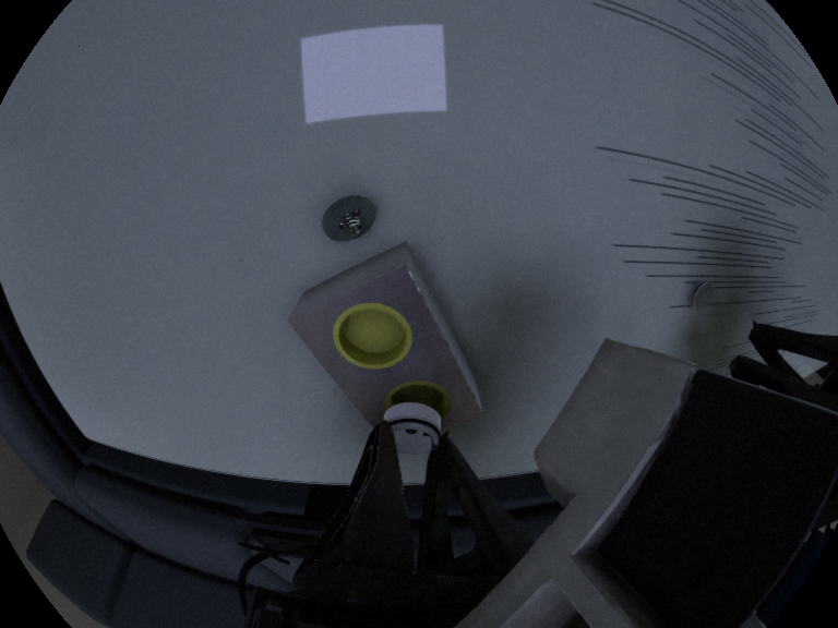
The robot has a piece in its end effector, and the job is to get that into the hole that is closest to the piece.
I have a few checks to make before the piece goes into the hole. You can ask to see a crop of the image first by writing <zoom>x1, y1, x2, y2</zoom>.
<zoom>340, 330, 470, 460</zoom>
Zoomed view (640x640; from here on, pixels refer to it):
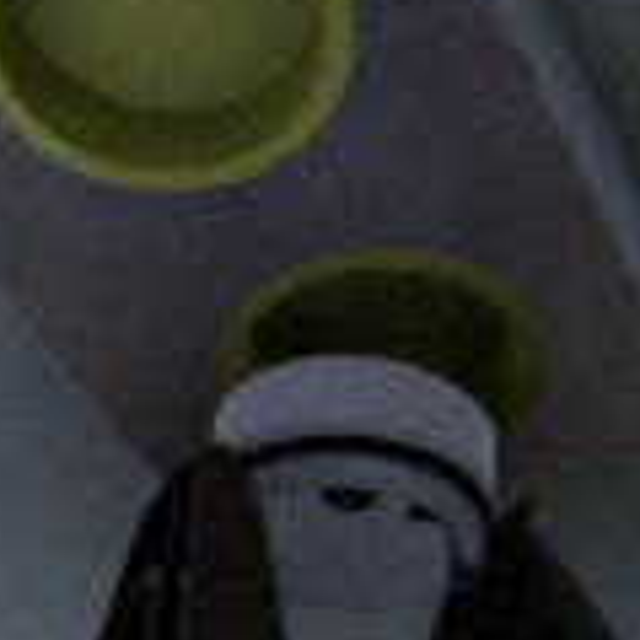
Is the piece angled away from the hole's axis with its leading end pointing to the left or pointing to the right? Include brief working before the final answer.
Leading end at [353, 436]
10 mm back along its center line: [347, 522]
If it were straight, that would be at [355, 515]
The difference has a component of 8.1 px to the left
At about 10.78 px/mm, that's 8.1 / 10.78 = 0.8 mm
Its tail end leans asin(0.8 / 10) = 5° that way, so its leading end points to the right
Final answer: right
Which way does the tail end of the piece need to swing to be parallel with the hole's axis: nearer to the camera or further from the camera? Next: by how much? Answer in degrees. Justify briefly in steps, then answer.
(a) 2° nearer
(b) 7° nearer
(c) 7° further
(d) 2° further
Leading end at [353, 436]
10 mm back along its center line: [347, 522]
If it were straight, that would be at [355, 515]
The difference has a component of 7.6 px further from the camera
At about 6.58 px/mm, that's 7.6 / 6.58 = 1.2 mm
Its tail end leans asin(1.2 / 10) = 7° that way, so its leading end points nearer to the camera
Final answer: b
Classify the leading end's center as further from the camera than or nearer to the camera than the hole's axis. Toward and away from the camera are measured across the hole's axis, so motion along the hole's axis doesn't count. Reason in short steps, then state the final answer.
Leading end at [353, 436], hole at [382, 372]
Gap along the axis ≈ 5.0 mm
Pushed straight in, it lands at [352, 399]
Its miss has a component of 26.1 px further from the camera
Scale that way ≈ 6.87 px/mm
Offset = 26.1 / 6.87 = 3.8 mm
Final answer: further
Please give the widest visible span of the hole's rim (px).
286 px
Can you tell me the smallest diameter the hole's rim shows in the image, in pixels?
195 px
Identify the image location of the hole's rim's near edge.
[379, 267]
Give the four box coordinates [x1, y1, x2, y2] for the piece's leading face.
[215, 352, 492, 509]
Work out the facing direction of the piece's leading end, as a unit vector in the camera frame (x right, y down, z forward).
[0.04, -0.59, 0.80]
